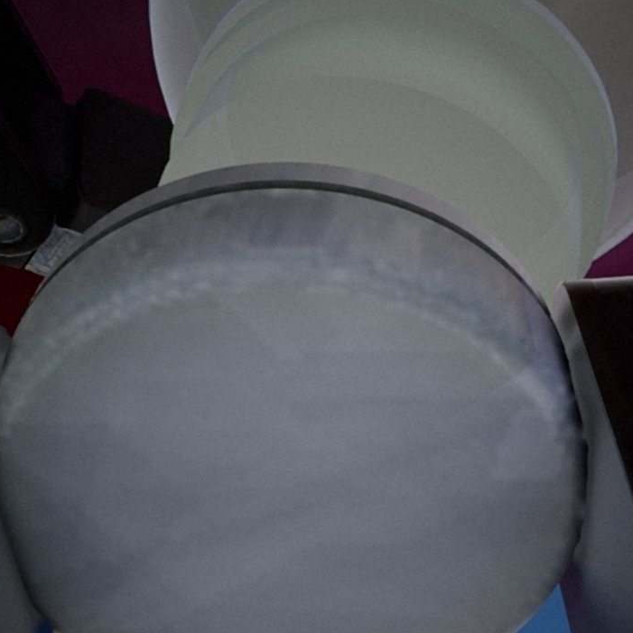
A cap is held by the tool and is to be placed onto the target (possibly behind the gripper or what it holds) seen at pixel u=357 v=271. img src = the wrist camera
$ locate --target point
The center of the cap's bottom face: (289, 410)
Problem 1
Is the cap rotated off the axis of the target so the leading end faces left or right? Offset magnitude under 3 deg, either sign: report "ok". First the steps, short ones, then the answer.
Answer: Leading end at (289, 410)
10 mm back along its center line: (286, 505)
If it were straight, that would be at (255, 515)
The difference has a component of 26.4 px right
At about 15.35 px/mm, that's 26.4 / 15.35 = 1.7 mm
Its back end leans asin(1.7 / 10) = 10° that way, so its leading end points left
So: Left
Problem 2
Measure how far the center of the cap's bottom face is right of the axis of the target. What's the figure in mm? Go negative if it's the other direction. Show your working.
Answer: Leading end at (289, 410), target at (357, 271)
Gap along the axis ≈ 16.8 mm
Pushed straight on, it lands at (336, 269)
Its miss has a component of 20.7 px left
Scale that way ≈ 12.23 px/mm
Offset = 20.7 / 12.23 = 1.7 mm
So: -1.7
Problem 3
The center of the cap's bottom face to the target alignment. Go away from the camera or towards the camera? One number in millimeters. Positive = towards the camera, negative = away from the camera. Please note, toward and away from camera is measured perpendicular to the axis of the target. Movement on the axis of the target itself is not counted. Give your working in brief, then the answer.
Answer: Leading end at (289, 410), target at (357, 271)
Gap along the axis ≈ 16.8 mm
Pushed straight on, it lands at (336, 269)
Its miss has a component of 4.5 px away from the camera
Scale that way ≈ 9.54 px/mm
Offset = 4.5 / 9.54 = 0.5 mm
So: 0.5
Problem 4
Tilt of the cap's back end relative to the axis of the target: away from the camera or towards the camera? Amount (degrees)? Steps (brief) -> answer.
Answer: Leading end at (289, 410)
10 mm back along its center line: (286, 505)
If it were straight, that would be at (255, 515)
The difference has a component of 15.5 px towards the camera
At about 9.69 px/mm, that's 15.5 / 9.69 = 1.6 mm
Its back end leans asin(1.6 / 10) = 9° that way, so its leading end points away from the camera
So: Towards, 9 deg
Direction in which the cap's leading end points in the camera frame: [0.00, -0.59, 0.81]
